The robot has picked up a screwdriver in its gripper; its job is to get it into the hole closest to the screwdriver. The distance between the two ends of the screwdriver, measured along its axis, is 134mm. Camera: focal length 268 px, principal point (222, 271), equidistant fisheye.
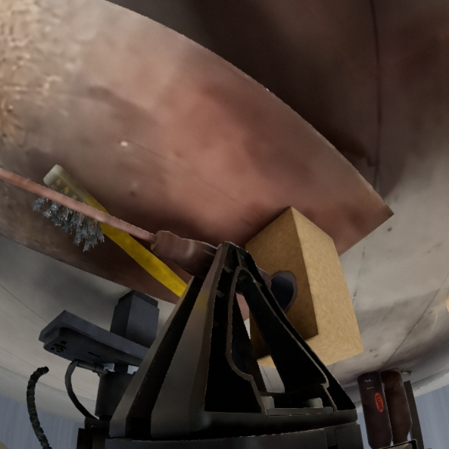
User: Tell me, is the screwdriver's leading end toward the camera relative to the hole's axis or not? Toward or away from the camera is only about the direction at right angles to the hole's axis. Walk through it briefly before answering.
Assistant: Leading end at (263, 287), hole at (277, 294)
Gap along the axis ≈ 3.9 mm
Pushed straight in, it lands at (269, 290)
Its miss has a component of 8.7 px away from the camera
Scale that way ≈ 1.39 px/mm
Offset = 8.7 / 1.39 = 6.3 mm
Final answer: no
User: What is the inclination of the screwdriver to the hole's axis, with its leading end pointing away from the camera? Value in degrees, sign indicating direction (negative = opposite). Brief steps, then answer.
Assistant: Leading end at (263, 287)
50 mm back along its center line: (167, 245)
If it were straight, that would be at (167, 242)
The difference has a component of 0.8 px toward the camera
At about 0.7 px/mm, that's 0.8 / 0.7 = 1.1 mm
Its back end leans asin(1.1 / 50) = 1° that way, so its leading end points away from the camera
Final answer: 1
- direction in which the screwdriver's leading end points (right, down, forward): [0.80, 0.34, 0.50]
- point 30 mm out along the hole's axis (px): (224, 269)
